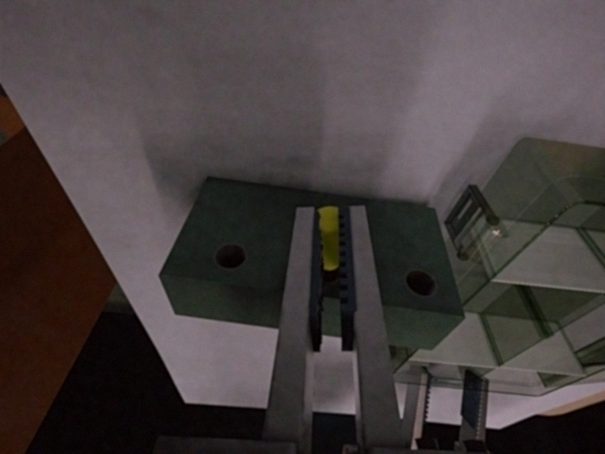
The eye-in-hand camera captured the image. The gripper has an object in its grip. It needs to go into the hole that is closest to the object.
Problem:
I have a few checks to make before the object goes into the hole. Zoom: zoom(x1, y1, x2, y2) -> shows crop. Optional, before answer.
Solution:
zoom(270, 200, 370, 300)
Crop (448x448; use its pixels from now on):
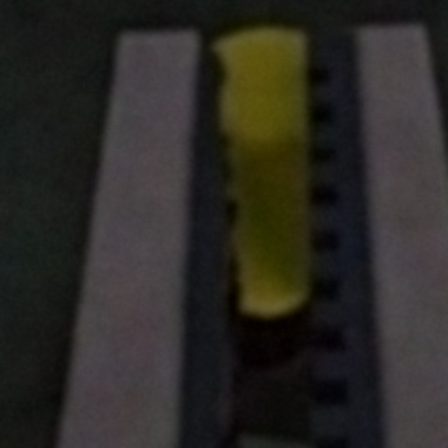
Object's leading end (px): x=264, y=286
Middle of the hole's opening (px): x=250, y=311
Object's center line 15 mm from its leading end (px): x=268, y=165
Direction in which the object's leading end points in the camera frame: [0.03, 0.73, 0.68]
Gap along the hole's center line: 3.8 mm
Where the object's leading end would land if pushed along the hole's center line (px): x=257, y=311
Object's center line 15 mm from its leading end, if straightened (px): x=293, y=177
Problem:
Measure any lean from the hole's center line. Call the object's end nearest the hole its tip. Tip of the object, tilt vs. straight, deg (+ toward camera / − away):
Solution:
2°
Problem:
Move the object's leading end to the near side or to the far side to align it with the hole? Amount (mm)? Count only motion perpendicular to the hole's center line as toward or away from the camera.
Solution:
0.2 mm to the near side
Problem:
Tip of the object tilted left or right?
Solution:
Right
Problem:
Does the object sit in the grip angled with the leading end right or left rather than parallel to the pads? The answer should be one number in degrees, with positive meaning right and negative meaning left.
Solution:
-3
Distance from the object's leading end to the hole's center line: 0.7 mm
